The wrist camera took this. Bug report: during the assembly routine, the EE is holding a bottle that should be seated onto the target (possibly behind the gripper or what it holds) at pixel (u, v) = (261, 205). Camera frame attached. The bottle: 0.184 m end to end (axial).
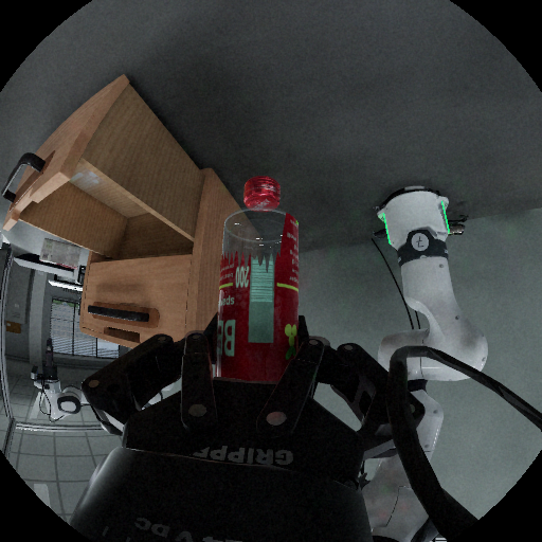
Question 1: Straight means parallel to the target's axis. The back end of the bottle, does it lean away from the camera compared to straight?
No
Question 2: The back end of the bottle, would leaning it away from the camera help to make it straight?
Yes
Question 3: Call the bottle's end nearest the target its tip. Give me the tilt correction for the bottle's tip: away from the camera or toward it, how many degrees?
Toward the camera, 3°
